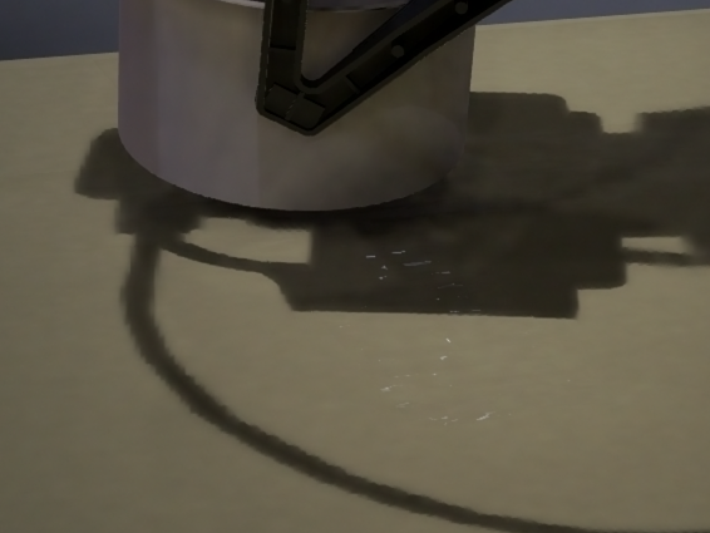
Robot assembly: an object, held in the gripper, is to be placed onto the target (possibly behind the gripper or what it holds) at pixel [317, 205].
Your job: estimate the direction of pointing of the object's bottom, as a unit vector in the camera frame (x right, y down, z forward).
[-0.08, 0.88, 0.46]
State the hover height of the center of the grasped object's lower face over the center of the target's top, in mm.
18.3 mm
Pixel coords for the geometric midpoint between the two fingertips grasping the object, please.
(295, 34)
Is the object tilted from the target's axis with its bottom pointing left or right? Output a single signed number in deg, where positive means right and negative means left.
-3
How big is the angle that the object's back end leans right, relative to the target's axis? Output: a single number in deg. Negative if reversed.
3
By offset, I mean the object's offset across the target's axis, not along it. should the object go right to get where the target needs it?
yes
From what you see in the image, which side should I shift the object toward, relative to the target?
The right
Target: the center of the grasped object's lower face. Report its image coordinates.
(292, 129)
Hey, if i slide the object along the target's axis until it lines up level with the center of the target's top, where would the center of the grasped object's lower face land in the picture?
(293, 200)
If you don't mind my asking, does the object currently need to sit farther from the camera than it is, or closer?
closer
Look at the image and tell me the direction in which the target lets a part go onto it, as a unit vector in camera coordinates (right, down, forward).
[-0.03, 0.91, 0.42]
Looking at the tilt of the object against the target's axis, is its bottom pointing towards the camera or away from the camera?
away
